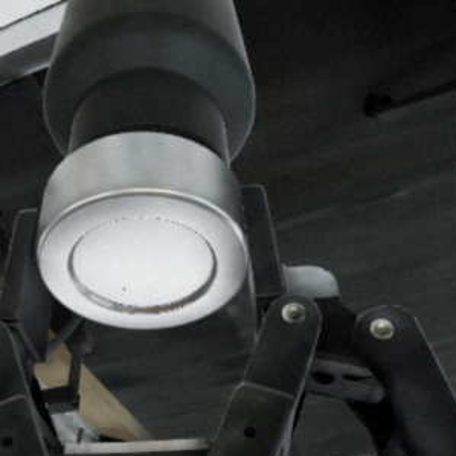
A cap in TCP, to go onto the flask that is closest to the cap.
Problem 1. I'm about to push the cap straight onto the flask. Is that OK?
No. Move the cap 1 mm right and 2 mm to the near side. Then push it straight on.
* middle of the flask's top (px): [147, 191]
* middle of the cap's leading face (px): [143, 210]
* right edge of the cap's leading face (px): [243, 212]
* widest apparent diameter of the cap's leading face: 200 px
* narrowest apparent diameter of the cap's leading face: 143 px
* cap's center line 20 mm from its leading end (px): [142, 265]
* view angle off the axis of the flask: 42.2°
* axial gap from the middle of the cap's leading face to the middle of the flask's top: 5 mm
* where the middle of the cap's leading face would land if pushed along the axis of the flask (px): [143, 197]
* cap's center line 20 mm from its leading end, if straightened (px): [142, 264]
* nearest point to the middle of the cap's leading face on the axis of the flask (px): [147, 204]
